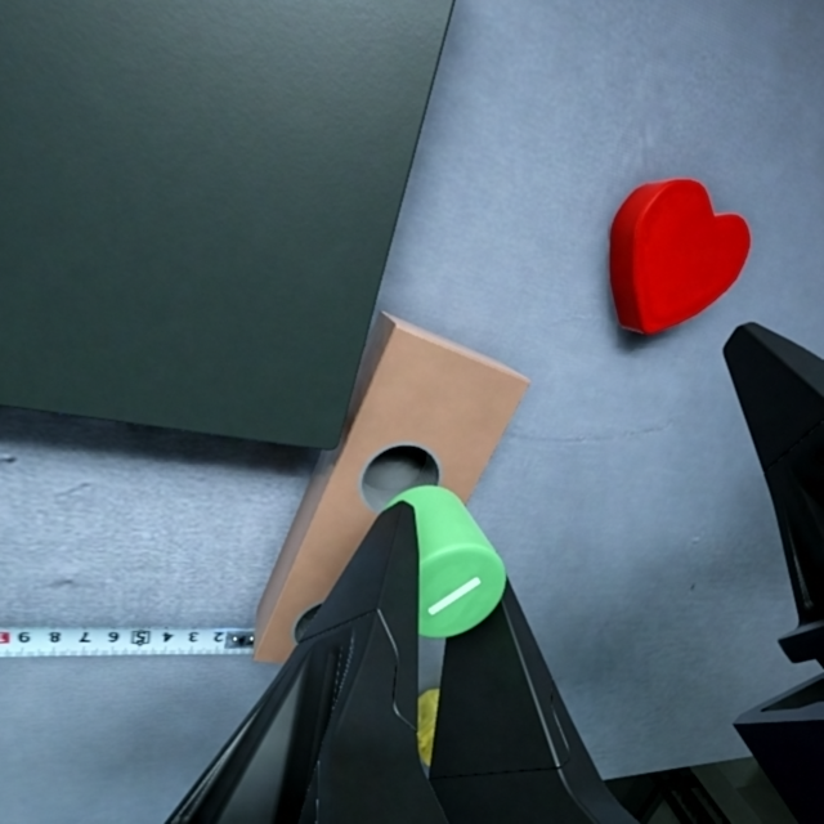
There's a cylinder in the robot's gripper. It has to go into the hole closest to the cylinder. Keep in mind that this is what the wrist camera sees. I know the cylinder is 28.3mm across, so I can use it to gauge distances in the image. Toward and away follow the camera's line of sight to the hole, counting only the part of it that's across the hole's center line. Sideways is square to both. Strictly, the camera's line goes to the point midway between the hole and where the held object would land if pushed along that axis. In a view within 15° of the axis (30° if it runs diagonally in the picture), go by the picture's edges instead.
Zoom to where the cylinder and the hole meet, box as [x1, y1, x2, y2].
[220, 380, 530, 690]
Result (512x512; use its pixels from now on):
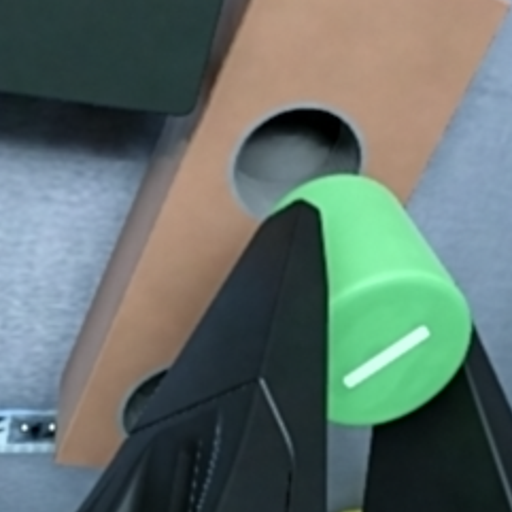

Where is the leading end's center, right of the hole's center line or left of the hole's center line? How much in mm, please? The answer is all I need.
0.6 mm left

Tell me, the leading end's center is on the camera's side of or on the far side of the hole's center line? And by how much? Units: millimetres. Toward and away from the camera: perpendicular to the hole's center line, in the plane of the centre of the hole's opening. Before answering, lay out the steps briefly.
Leading end at [329, 240], hole at [299, 166]
Gap along the axis ≈ 30.8 mm
Pushed straight in, it lands at [291, 155]
Its miss has a component of 13.4 px towards the camera
Scale that way ≈ 3.82 px/mm
Offset = 13.4 / 3.82 = 3.5 mm
Final answer: 3.5 mm to the camera's side

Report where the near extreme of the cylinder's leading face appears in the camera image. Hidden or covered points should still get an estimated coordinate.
[302, 181]

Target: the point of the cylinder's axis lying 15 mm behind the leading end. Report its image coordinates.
[356, 295]

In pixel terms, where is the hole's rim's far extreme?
[320, 215]

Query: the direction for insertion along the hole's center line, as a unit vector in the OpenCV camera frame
[-0.26, -0.37, 0.89]

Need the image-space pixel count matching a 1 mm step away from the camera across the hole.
3.8

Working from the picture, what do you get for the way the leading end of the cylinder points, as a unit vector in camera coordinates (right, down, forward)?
[-0.28, -0.36, 0.89]
